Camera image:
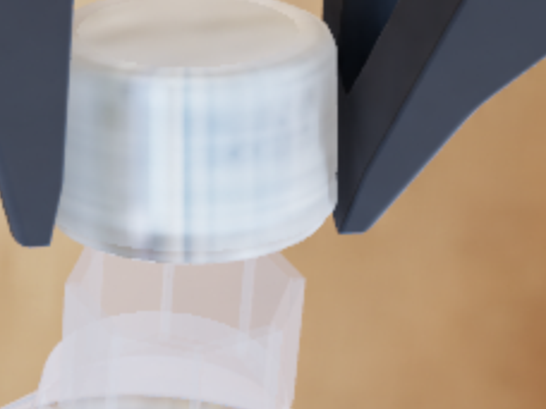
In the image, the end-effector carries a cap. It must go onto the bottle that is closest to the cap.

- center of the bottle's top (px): x=185, y=281
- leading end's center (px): x=188, y=215
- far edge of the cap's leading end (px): x=194, y=166
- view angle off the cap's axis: 68 degrees
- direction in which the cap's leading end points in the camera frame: [0.01, 0.93, 0.37]
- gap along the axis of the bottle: 8.7 mm
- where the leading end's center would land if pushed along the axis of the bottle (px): x=182, y=287
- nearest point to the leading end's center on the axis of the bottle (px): x=191, y=210
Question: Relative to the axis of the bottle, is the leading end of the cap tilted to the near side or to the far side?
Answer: near side
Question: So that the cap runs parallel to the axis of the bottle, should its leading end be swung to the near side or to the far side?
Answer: far side
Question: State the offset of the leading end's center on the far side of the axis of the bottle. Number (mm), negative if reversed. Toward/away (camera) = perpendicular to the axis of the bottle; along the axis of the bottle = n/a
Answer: -1.0
